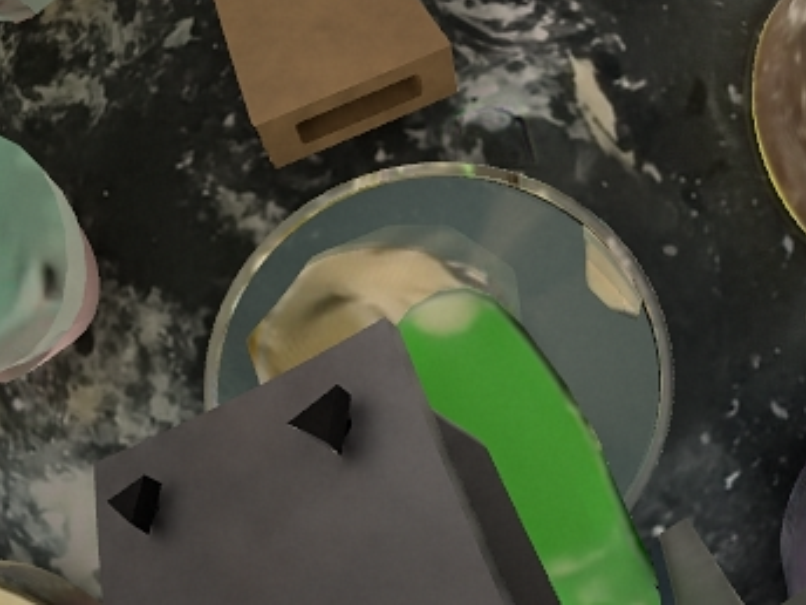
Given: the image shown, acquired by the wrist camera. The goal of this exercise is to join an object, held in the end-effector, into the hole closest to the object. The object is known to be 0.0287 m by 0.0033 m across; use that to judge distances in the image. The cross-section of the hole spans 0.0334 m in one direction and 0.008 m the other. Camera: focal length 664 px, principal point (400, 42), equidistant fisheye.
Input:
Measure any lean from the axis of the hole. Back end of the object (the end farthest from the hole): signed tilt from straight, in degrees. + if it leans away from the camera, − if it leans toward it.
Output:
9°
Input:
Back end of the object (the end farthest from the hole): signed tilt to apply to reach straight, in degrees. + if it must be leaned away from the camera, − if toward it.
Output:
-9°
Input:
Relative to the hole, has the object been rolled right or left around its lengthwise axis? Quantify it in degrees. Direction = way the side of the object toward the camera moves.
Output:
right, 3°
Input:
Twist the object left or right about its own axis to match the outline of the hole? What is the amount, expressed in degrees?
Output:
left, 3°
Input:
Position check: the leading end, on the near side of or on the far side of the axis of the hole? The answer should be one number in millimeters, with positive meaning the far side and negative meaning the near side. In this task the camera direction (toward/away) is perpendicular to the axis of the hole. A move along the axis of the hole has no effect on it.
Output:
0.0
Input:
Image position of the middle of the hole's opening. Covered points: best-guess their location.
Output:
(360, 109)
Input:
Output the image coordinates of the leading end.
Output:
(430, 295)
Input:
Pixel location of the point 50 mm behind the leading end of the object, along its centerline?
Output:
(555, 517)
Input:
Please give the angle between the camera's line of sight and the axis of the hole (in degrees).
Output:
47°
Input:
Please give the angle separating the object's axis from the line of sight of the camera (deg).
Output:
73°
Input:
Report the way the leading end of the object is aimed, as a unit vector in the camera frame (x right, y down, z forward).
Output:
[-0.42, -0.67, 0.61]
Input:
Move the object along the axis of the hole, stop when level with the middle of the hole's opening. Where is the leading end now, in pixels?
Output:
(343, 118)
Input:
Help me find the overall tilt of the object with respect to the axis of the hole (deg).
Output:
9°
